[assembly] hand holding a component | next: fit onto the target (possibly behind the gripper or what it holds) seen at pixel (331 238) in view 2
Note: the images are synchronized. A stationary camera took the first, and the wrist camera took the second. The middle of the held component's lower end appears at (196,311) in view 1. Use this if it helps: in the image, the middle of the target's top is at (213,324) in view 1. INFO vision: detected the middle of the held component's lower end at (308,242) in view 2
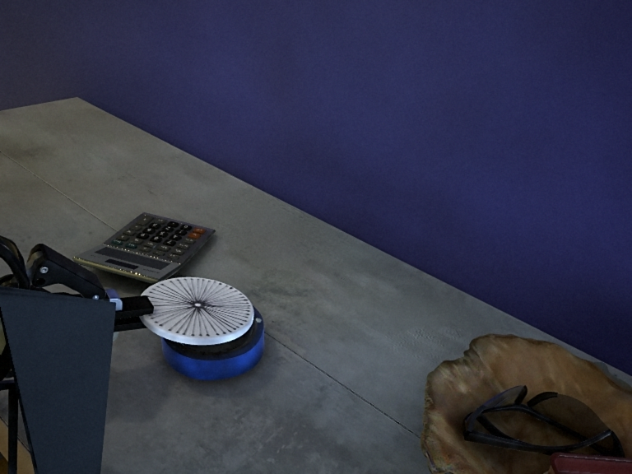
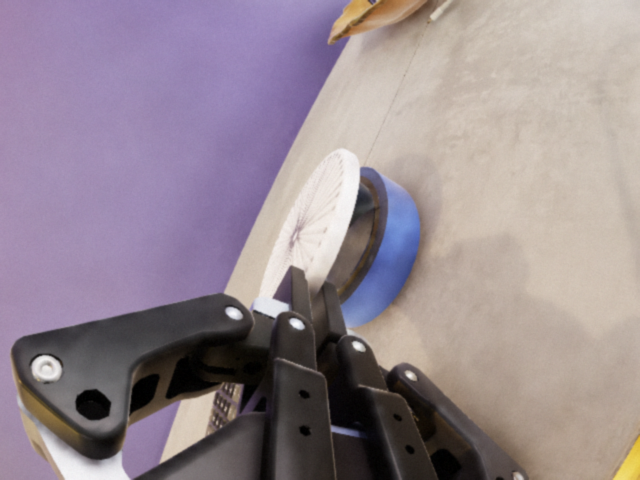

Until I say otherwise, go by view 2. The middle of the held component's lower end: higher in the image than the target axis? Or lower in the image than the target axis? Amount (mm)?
8 mm lower
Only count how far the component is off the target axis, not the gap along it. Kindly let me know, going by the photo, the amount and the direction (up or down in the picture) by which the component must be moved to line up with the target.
Up, 8 mm
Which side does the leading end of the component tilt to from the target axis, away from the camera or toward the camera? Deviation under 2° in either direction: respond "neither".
Toward
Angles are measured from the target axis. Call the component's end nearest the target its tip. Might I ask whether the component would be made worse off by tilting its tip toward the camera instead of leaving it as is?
Yes
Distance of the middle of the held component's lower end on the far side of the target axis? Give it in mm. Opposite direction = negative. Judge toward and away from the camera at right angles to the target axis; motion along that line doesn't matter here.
-14
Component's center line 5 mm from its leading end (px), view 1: (197,307)
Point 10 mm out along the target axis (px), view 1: (213,316)
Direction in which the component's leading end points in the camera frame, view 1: [-0.21, 0.90, 0.39]
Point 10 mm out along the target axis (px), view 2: (317,231)
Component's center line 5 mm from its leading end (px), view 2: (299,238)
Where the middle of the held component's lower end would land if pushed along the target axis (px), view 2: (335,255)
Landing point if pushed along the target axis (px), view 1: (197,327)
